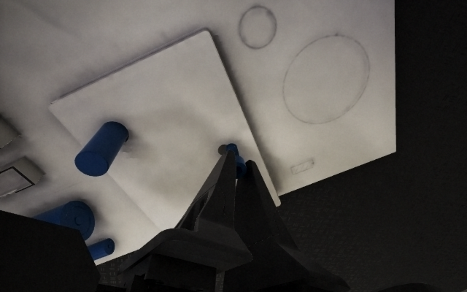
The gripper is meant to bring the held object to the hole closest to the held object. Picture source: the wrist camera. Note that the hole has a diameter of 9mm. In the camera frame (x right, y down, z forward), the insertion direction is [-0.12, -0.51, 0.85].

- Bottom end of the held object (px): (231,147)
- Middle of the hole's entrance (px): (224,150)
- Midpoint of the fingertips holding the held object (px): (235,159)
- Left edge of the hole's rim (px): (218,151)
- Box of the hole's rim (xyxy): [218, 144, 230, 155]
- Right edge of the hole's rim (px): (230,149)
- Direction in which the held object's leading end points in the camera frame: [-0.12, -0.49, 0.86]
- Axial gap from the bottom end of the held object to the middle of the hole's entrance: 1.3 mm
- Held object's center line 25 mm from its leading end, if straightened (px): (235,168)
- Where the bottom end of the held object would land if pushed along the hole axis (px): (231,146)
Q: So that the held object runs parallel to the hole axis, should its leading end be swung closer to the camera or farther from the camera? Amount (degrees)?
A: Closer, 1.5°
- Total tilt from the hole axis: 1.5°
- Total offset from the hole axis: 5.6 mm
